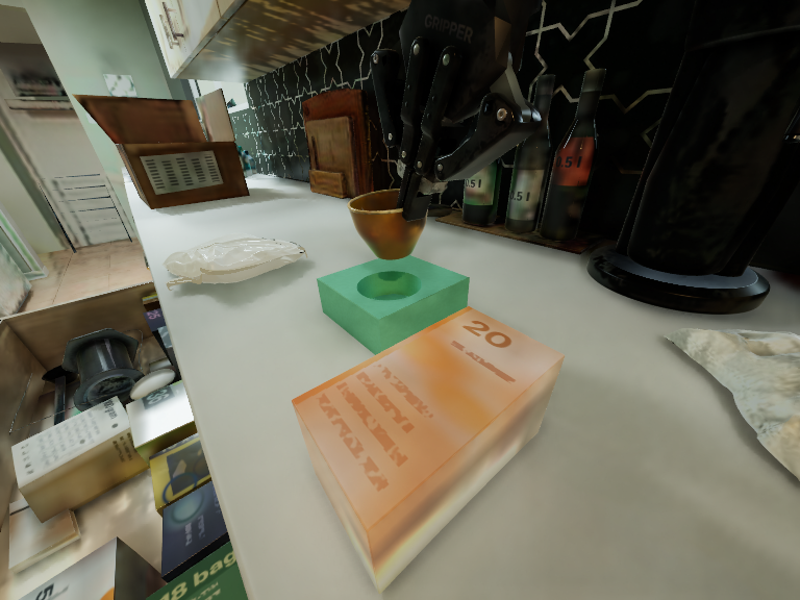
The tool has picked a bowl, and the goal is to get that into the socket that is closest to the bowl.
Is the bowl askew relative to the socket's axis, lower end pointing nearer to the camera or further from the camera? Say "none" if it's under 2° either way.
further
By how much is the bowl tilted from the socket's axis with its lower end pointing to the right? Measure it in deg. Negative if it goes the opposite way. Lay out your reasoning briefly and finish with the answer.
Lower end at (394, 252)
50 mm back along its center line: (387, 200)
If it were straight, that would be at (391, 199)
The difference has a component of 4.0 px to the left
At about 1.13 px/mm, that's 4.0 / 1.13 = 3.5 mm
Its back end leans asin(3.5 / 50) = 4° that way, so its lower end points to the right
So: +4
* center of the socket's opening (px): (389, 284)
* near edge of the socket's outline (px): (389, 300)
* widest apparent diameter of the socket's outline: 65 px
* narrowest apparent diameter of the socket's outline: 29 px
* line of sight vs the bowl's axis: 67°
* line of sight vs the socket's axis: 64°
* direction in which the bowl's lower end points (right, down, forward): [0.10, 0.84, 0.54]
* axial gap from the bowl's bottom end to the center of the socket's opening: 33.5 mm
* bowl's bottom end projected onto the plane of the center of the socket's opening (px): (395, 283)
